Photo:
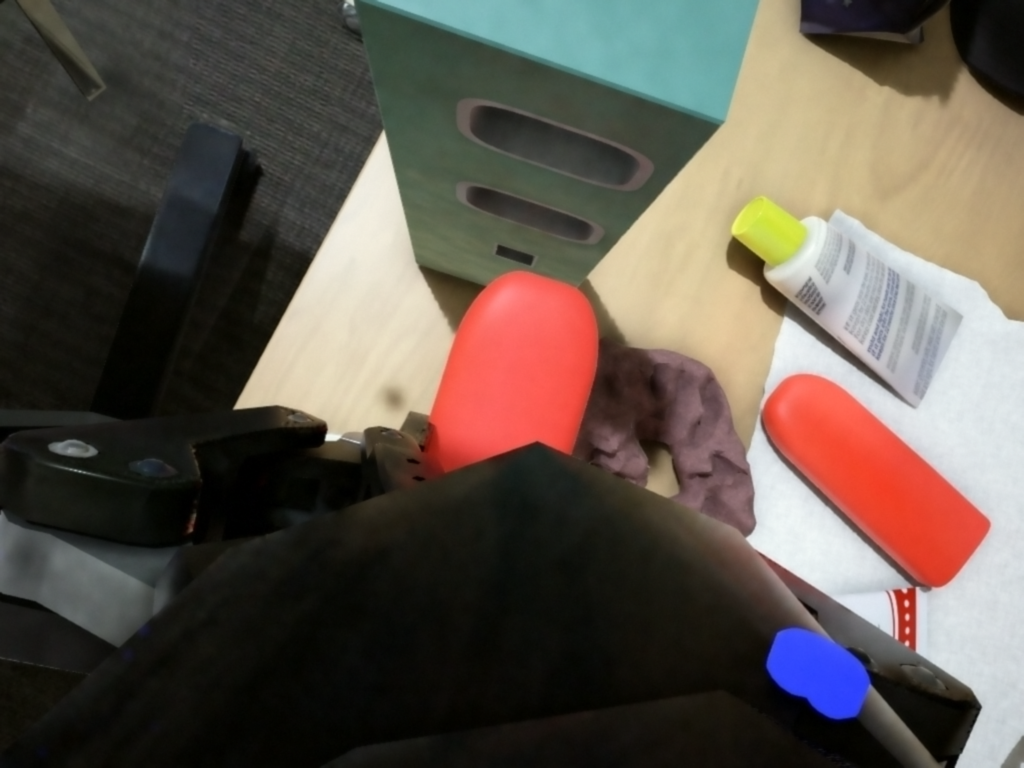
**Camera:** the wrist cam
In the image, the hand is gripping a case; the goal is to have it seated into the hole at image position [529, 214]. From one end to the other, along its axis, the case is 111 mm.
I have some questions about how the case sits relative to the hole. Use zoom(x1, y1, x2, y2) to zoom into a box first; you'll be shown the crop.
zoom(360, 100, 760, 500)
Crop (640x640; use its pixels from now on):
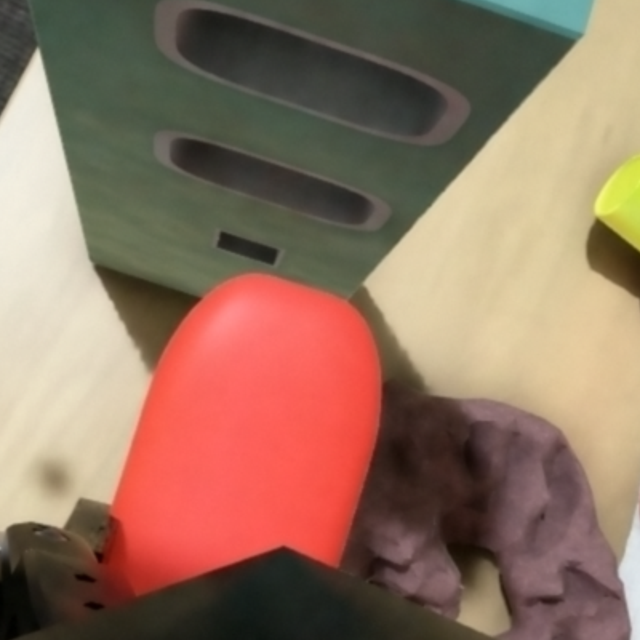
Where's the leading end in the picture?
[301, 286]
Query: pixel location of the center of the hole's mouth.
[270, 183]
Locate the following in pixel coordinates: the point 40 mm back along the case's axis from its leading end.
[231, 512]
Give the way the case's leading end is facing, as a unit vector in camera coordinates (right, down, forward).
[0.29, -0.95, -0.14]
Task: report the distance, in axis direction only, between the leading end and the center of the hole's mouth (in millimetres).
20.2 mm
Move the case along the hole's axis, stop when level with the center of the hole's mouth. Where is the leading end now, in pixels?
[336, 172]
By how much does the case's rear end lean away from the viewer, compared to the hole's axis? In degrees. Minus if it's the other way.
13
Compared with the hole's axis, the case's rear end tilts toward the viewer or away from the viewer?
away
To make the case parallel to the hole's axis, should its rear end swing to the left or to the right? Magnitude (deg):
0°
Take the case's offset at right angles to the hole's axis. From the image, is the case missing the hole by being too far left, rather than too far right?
No
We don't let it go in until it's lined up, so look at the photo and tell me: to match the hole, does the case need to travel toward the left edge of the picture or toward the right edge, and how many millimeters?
Toward the left edge, 10.3 mm
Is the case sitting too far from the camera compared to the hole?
No
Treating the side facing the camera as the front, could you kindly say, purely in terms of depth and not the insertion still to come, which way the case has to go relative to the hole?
Toward the back
